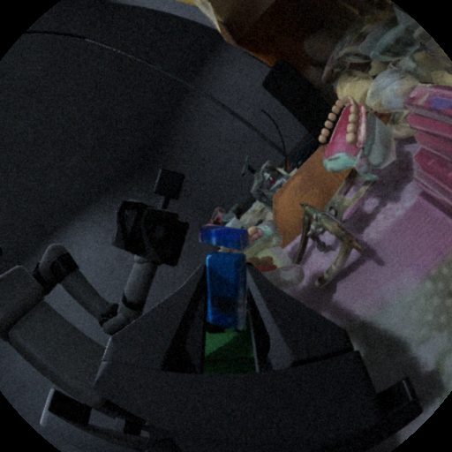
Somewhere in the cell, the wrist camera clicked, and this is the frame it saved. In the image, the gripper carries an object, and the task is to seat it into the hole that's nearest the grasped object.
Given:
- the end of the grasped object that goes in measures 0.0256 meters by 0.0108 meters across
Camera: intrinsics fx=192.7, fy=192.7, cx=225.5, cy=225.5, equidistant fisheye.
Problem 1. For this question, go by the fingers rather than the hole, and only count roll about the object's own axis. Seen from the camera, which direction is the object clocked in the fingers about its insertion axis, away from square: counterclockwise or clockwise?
clockwise

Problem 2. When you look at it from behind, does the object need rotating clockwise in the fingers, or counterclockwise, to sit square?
counterclockwise

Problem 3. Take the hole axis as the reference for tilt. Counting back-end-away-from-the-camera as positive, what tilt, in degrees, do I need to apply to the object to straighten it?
-2 degrees

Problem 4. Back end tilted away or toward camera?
away

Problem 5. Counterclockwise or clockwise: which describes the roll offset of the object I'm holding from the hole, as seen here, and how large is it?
Clockwise, 27°.
